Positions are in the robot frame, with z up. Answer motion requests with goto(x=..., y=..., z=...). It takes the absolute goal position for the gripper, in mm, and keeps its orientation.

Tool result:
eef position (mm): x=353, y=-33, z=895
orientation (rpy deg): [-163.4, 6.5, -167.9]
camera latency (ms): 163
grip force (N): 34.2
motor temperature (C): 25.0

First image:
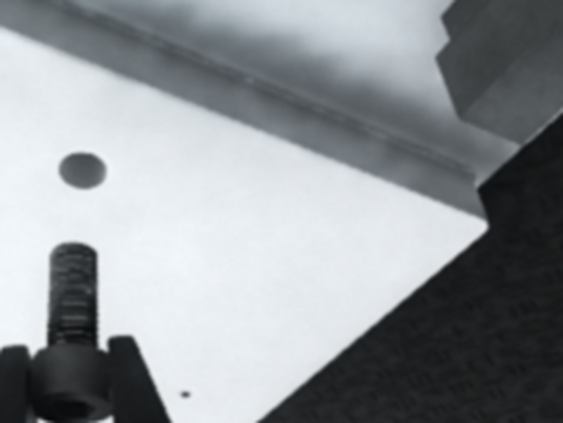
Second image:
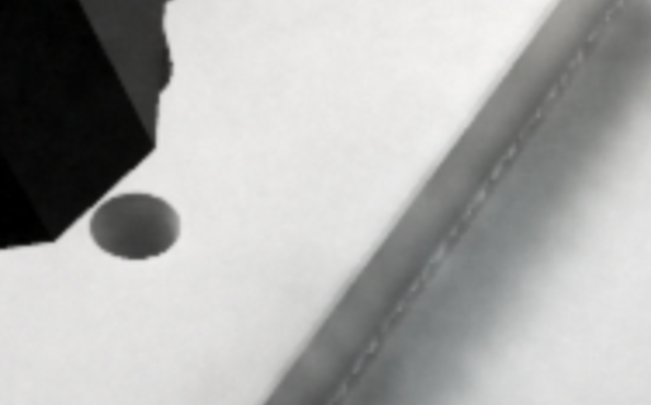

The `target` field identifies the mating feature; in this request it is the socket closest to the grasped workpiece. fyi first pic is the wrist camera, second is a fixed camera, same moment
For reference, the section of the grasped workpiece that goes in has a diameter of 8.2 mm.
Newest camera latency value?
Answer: 163 ms

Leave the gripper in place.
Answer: goto(x=353, y=-33, z=895)
